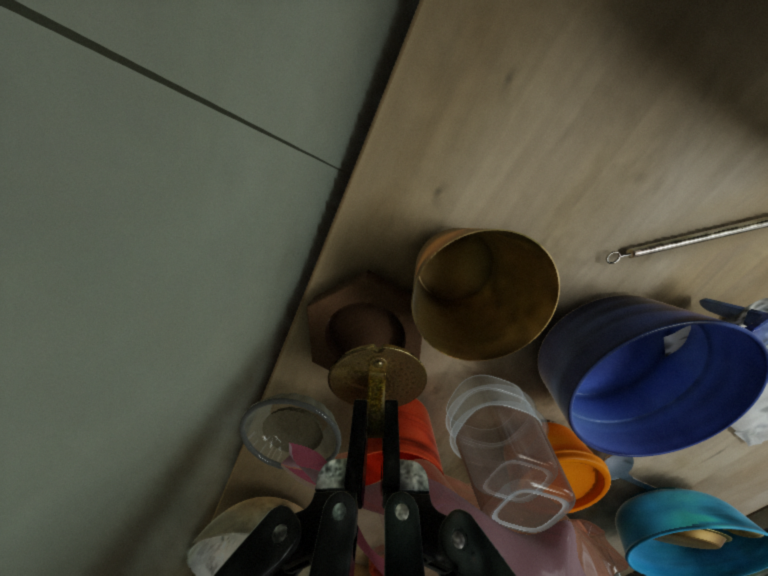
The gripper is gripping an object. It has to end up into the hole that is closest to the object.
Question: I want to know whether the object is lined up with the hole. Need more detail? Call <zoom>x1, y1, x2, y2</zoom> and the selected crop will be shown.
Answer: <zoom>300, 250, 550, 500</zoom>
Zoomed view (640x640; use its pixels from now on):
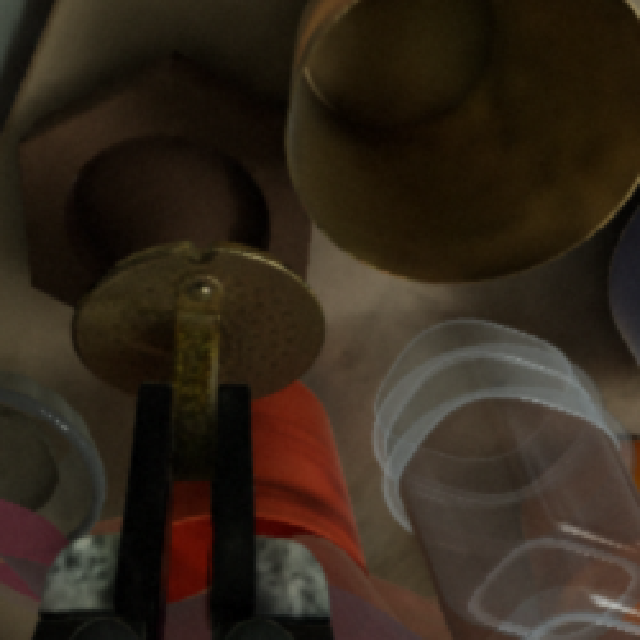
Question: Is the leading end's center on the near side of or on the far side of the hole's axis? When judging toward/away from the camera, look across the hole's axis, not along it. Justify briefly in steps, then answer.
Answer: Leading end at [199, 324], hole at [167, 227]
Gap along the axis ≈ 34.3 mm
Pushed straight in, it lands at [207, 240]
Its miss has a component of 6.4 px to the far side
Scale that way ≈ 2.9 px/mm
Offset = 6.4 / 2.9 = 2.2 mm
Answer: far side
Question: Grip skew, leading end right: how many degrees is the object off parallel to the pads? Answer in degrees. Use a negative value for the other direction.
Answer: -3
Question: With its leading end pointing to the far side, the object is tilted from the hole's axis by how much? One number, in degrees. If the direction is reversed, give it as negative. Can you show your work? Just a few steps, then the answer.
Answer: If it were straight, the object would be seen about 42° from end-on
It's seen about 53° from end-on
Its back end leans 53 - 42 = 11° to the far side, so its leading end points to the near side
Answer: -11
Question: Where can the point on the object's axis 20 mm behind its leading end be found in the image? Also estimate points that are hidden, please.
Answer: [201, 404]
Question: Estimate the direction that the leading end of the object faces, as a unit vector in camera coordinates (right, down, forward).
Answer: [-0.04, -0.54, 0.84]
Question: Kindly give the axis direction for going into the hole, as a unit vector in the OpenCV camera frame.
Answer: [0.04, -0.37, 0.93]
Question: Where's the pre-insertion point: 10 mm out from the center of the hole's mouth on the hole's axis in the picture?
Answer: [162, 248]
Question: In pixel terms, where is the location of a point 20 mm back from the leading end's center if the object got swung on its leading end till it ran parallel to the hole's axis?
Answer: [193, 392]
